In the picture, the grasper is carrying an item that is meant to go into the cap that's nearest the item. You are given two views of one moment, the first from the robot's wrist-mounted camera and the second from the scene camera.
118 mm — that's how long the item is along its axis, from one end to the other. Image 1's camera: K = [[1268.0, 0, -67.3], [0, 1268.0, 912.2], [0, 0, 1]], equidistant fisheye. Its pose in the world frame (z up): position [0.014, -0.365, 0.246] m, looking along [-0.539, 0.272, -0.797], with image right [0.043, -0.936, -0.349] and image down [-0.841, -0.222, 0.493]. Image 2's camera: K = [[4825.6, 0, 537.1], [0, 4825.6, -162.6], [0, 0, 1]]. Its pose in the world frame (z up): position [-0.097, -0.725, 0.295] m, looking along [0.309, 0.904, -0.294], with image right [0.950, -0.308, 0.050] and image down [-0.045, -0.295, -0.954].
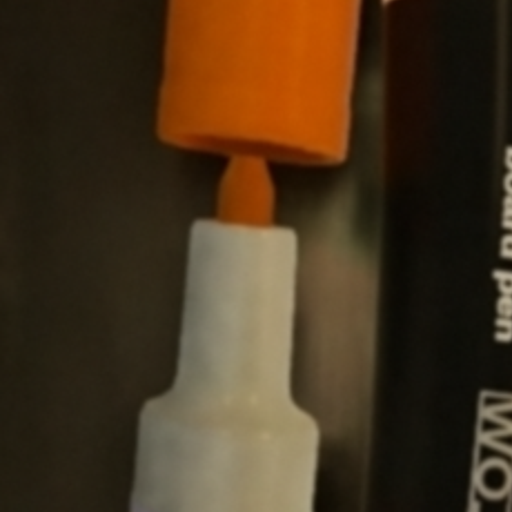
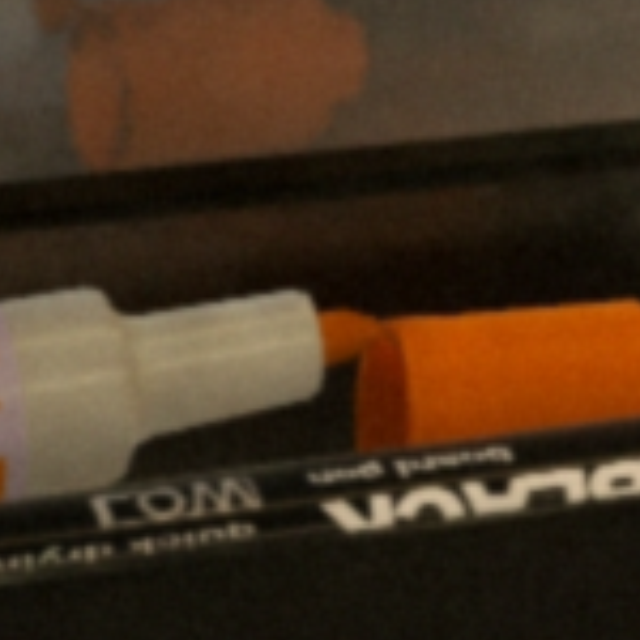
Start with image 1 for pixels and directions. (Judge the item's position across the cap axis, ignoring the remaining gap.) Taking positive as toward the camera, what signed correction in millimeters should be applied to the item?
-9.3 mm
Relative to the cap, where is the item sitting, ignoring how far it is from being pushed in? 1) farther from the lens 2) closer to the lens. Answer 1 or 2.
2
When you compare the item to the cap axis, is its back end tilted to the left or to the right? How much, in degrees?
Right, 2.4°
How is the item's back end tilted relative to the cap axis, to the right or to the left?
Right
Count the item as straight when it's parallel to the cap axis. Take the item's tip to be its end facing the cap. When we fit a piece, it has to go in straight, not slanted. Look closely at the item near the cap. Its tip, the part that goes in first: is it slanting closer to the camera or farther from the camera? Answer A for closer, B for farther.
A
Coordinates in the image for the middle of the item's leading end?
[248, 156]
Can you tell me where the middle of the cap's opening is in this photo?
[250, 148]
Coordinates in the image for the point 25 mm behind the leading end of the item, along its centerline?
[230, 421]
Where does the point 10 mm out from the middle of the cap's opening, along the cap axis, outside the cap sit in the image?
[240, 248]
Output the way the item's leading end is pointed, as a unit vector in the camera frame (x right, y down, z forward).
[0.00, -0.82, -0.57]
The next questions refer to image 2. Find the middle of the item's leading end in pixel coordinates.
[378, 329]
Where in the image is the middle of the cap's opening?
[383, 421]
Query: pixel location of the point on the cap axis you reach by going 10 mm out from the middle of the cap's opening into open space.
[275, 424]
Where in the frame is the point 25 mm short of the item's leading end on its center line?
[102, 368]
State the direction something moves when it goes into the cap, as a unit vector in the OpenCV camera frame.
[0.95, 0.01, 0.33]
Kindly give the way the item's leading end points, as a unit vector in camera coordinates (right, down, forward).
[0.94, -0.10, 0.32]
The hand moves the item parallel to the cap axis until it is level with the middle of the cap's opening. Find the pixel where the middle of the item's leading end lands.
[397, 329]
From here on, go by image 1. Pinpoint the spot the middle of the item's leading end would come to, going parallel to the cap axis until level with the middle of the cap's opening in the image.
[250, 137]
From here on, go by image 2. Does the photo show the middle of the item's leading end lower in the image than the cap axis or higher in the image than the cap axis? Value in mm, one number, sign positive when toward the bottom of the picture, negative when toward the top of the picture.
-8.1
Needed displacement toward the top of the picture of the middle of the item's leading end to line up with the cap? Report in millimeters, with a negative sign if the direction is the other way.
-8.1
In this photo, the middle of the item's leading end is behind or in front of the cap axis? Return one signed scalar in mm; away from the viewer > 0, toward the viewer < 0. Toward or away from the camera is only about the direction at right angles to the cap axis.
-4.7
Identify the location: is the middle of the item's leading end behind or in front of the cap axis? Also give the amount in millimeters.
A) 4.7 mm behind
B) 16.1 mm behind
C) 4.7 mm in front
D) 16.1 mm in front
C
